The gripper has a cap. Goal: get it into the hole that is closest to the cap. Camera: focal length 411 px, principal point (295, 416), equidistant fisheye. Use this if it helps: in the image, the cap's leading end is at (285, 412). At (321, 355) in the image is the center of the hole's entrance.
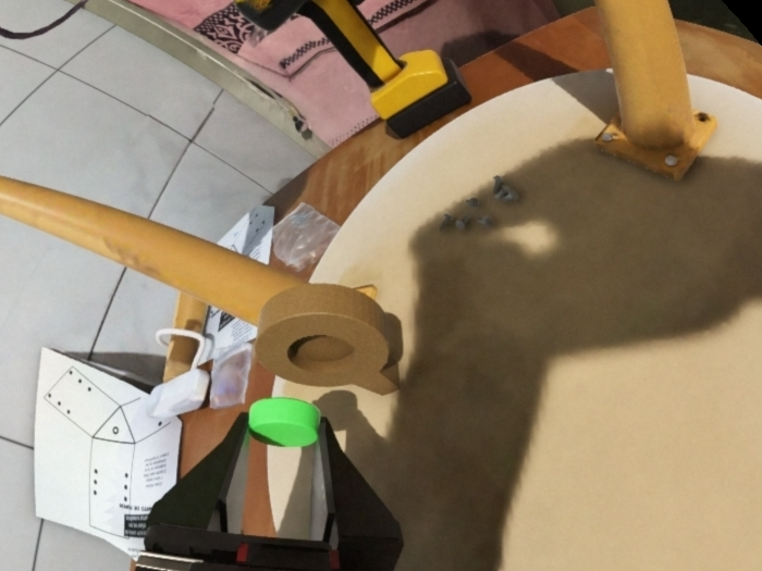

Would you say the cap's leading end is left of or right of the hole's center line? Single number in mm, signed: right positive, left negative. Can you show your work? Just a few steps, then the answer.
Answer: Leading end at (285, 412), hole at (321, 355)
Gap along the axis ≈ 31.0 mm
Pushed straight in, it lands at (290, 356)
Its miss has a component of 31.5 px left
Scale that way ≈ 2.0 px/mm
Offset = 31.5 / 2.0 = 15.8 mm
Final answer: -15.8
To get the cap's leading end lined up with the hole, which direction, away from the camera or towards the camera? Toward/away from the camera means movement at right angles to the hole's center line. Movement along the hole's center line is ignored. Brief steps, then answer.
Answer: Leading end at (285, 412), hole at (321, 355)
Gap along the axis ≈ 31.0 mm
Pushed straight in, it lands at (290, 356)
Its miss has a component of 3.6 px away from the camera
Scale that way ≈ 1.08 px/mm
Offset = 3.6 / 1.08 = 3.3 mm
Final answer: Towards
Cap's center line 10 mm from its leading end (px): (283, 432)
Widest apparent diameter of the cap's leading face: 70 px
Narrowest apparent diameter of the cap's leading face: 28 px
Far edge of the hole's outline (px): (319, 372)
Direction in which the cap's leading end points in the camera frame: [0.06, -0.92, 0.39]
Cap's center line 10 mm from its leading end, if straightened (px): (283, 432)
